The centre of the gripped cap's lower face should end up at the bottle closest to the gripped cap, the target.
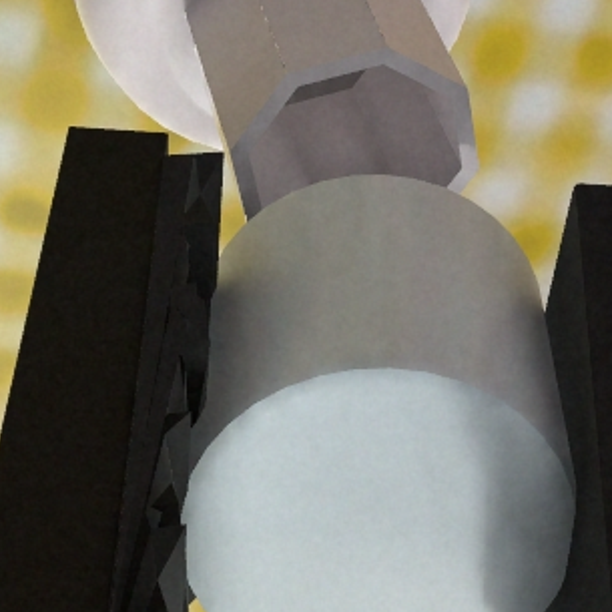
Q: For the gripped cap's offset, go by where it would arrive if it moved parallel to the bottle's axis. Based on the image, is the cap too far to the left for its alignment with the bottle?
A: Yes
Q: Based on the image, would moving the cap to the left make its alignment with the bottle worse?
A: Yes
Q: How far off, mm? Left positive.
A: 3.6 mm
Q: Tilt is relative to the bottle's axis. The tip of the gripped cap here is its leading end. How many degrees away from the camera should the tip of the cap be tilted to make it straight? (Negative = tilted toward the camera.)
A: -12°
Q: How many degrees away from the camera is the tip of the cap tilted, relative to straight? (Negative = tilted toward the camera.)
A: 12°
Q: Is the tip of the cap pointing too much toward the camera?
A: No
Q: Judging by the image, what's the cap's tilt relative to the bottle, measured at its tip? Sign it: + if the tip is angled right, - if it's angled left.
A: 10°
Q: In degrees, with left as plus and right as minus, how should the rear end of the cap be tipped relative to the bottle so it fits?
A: -10°
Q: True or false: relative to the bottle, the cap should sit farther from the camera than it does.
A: False
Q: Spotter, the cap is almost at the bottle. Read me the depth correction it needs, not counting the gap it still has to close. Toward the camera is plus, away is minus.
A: +5.5 mm
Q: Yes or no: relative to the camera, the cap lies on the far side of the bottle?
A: Yes
